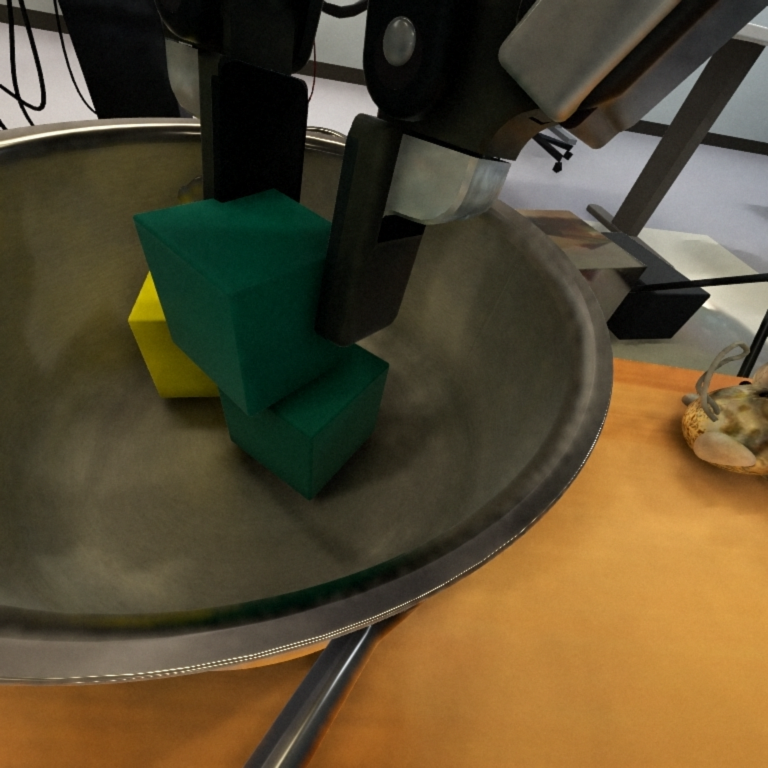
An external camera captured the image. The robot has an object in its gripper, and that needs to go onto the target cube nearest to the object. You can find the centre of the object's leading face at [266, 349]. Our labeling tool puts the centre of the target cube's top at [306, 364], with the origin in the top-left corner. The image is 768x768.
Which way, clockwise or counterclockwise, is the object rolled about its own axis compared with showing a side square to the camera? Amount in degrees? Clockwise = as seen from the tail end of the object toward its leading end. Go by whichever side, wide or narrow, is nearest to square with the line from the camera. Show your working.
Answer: Across its leading end, its midline runs from [208, 378] to [313, 325]
Square to the camera, that would run from [198, 353] to [328, 345]
So it's rolled about 33° counterclockwise
=> counterclockwise, 33 deg
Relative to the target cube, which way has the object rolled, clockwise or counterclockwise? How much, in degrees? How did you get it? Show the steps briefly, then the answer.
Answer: Across its leading end, its midline runs from [208, 378] to [313, 325]
Matched to the target cube, that would run from [214, 382] to [308, 321]
So it's rolled about 7° clockwise
=> clockwise, 7 deg
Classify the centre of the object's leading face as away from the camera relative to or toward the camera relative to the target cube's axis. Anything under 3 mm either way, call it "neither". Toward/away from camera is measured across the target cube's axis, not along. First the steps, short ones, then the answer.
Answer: Leading end at [266, 349], target cube at [306, 364]
Gap along the axis ≈ 0.6 mm
Pushed straight on, it lands at [266, 351]
Its miss has a component of 14.6 px away from the camera
Scale that way ≈ 2.96 px/mm
Offset = 14.6 / 2.96 = 4.9 mm
=> away
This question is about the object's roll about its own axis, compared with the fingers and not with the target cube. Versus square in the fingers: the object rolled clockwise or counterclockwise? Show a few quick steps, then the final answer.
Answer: Across its leading end, its midline runs from [208, 378] to [313, 325]
Square in the fingers, that would run from [212, 381] to [309, 322]
So it's rolled about 5° clockwise
=> clockwise
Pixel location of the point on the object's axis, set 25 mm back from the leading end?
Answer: [257, 251]
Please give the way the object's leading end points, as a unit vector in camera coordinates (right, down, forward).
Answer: [-0.16, 0.68, 0.72]
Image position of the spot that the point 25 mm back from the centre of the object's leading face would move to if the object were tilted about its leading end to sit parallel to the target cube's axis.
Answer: [256, 251]
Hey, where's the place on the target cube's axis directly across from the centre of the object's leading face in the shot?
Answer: [306, 362]
